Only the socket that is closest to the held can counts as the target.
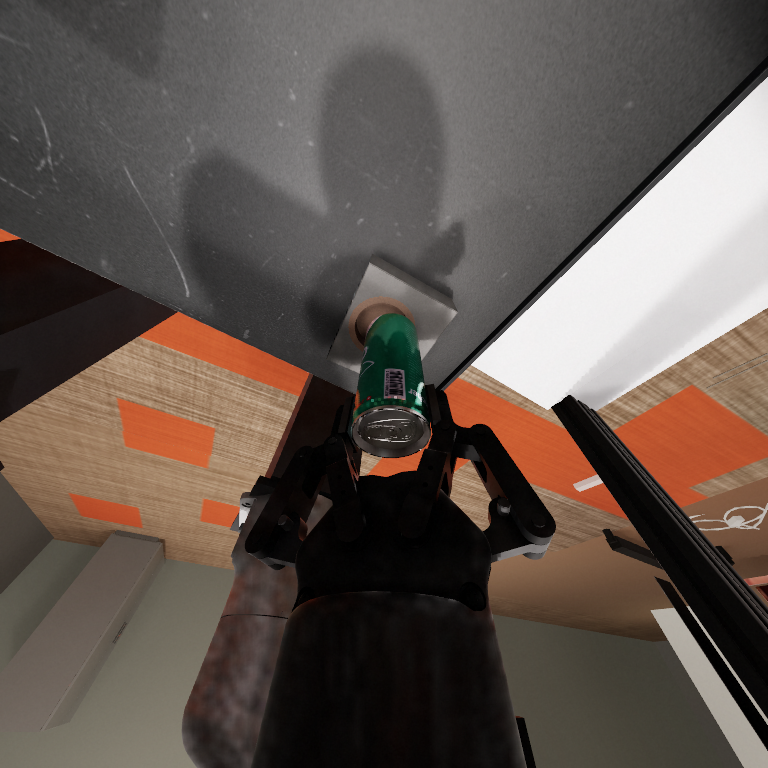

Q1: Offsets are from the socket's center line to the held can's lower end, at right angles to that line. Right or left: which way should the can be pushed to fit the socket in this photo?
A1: It should be pushed to the left.
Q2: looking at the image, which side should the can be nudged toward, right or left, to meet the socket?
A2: left
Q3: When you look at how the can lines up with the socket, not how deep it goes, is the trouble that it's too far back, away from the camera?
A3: Yes
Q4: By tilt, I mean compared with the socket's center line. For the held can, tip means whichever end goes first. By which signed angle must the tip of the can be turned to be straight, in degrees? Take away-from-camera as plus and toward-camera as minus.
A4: +2°
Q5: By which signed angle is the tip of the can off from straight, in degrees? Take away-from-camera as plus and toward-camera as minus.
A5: -2°
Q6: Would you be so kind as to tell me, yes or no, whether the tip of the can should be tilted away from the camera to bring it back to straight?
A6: Yes
